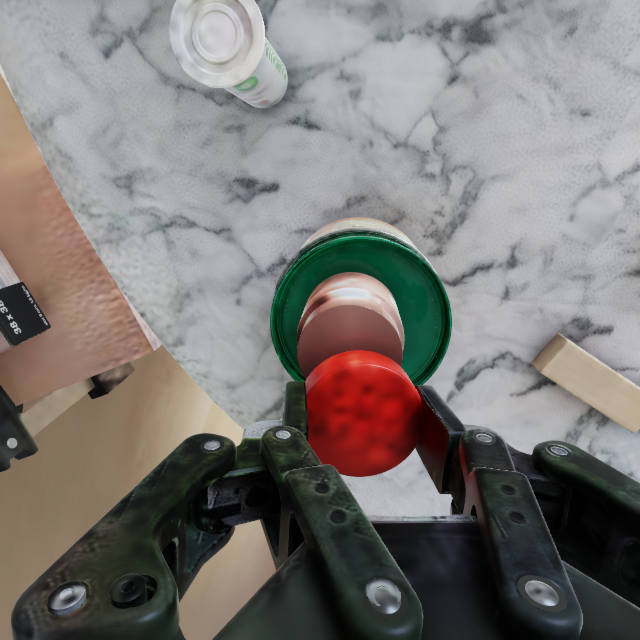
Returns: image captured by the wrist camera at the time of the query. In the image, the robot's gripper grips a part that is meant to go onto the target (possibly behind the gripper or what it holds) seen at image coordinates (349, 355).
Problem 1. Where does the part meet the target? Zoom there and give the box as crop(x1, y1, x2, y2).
crop(200, 230, 510, 540)
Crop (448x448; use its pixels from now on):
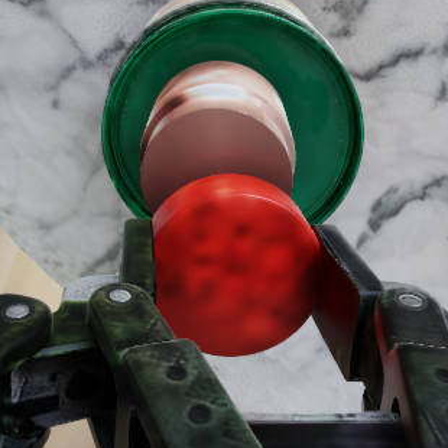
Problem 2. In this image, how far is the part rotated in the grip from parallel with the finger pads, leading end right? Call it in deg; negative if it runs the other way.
1
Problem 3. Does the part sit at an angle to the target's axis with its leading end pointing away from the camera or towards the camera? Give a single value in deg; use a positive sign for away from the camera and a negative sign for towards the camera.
3
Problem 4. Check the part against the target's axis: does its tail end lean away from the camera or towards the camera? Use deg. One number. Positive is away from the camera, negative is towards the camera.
-3
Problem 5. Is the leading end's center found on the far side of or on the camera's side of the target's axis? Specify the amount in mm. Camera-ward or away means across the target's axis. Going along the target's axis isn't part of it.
Far side, 18 mm
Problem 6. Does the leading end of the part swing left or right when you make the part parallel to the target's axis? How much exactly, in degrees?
Right, 7°
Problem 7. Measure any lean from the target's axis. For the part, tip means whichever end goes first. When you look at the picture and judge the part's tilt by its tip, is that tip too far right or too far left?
The tip is too far left.
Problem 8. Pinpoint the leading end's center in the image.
(227, 253)
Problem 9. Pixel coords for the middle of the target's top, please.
(216, 181)
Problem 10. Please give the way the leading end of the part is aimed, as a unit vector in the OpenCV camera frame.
[-0.05, -0.26, 0.96]
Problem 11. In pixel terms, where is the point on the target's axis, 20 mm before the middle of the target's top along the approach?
(214, 214)
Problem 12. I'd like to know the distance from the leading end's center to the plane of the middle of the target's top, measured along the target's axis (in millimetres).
6 mm
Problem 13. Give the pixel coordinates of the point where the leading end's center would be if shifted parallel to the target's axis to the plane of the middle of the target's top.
(227, 242)
